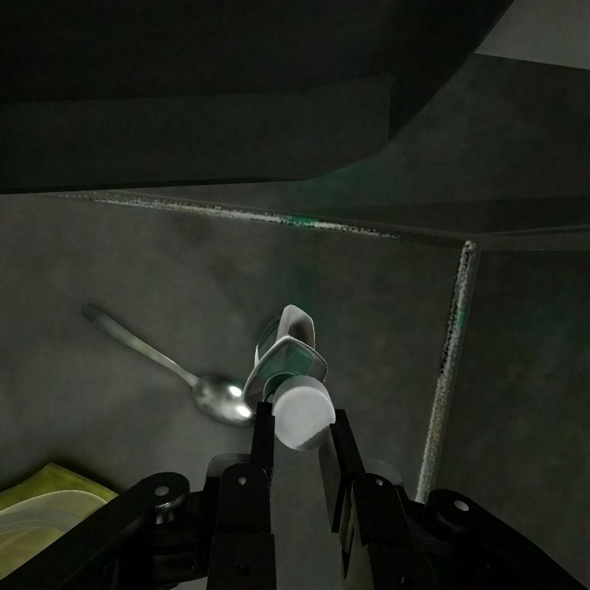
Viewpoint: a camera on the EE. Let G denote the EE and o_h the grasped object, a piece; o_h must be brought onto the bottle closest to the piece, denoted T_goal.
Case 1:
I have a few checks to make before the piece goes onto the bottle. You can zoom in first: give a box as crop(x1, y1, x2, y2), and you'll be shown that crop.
crop(270, 340, 390, 460)
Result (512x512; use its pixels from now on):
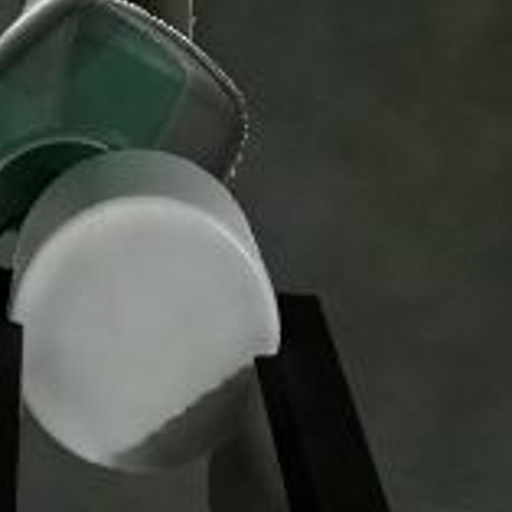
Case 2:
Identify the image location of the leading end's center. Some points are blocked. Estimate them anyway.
(135, 271)
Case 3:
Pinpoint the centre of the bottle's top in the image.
(67, 294)
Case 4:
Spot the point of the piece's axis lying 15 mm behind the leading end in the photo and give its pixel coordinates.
(141, 323)
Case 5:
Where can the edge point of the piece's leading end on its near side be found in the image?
(129, 148)
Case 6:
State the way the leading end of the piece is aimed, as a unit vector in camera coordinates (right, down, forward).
[-0.01, 0.01, 1.00]
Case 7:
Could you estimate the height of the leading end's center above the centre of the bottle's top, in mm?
8.4 mm
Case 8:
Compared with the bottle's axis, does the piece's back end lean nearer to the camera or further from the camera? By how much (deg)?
Nearer, 10 degrees
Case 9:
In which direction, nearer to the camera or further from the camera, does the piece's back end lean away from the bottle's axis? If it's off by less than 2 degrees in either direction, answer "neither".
Nearer
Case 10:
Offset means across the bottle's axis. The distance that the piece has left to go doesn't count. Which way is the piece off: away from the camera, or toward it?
toward
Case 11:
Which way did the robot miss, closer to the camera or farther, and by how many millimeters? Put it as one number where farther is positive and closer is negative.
-6.1 mm
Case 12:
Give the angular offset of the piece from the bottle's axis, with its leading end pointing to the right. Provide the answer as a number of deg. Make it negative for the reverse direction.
0
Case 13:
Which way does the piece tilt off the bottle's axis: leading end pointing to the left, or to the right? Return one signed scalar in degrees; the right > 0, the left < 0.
0
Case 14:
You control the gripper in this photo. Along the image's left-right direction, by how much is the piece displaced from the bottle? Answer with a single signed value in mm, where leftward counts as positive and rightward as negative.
-6.9 mm
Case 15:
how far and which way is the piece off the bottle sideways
6.9 mm right
